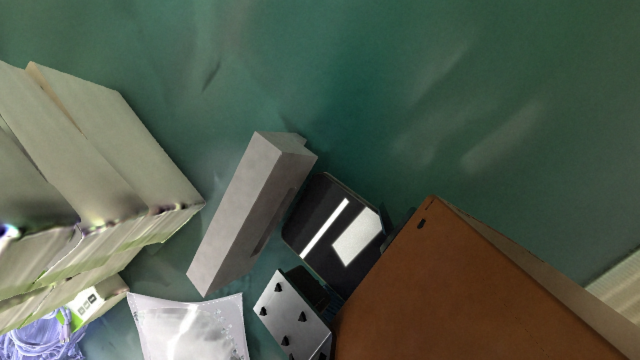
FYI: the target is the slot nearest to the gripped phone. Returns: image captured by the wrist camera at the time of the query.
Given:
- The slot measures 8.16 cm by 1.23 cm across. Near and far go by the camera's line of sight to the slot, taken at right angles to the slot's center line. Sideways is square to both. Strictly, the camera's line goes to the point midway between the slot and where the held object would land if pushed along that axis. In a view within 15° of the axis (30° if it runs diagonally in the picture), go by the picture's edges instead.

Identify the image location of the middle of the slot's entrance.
(272, 223)
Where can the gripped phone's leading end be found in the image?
(298, 202)
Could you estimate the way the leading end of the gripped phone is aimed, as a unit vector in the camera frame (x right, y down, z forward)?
[-0.73, -0.56, 0.40]
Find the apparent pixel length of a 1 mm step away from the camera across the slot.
0.4
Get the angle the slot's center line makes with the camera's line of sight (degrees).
68.0
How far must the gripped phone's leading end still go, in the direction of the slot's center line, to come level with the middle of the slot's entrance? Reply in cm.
0.29 cm
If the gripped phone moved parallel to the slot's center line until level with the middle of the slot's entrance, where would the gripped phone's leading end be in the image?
(296, 200)
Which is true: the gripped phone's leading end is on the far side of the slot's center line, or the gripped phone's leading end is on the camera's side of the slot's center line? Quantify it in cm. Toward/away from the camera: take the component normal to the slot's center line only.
Hard to tell from this view: probably between 0.30 cm to the camera's side and 0.70 cm to the far side. I'd look again from closer, or from another side.
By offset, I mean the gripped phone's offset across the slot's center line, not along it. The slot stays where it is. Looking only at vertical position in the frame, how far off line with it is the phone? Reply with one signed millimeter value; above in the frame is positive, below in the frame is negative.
+30.3 mm
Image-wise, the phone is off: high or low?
High
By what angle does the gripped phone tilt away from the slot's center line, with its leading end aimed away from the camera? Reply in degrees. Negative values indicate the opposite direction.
+3.1
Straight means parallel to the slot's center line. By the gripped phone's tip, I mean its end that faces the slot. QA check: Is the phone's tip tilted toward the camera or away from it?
The tip is tilted 3.1° away from the camera.
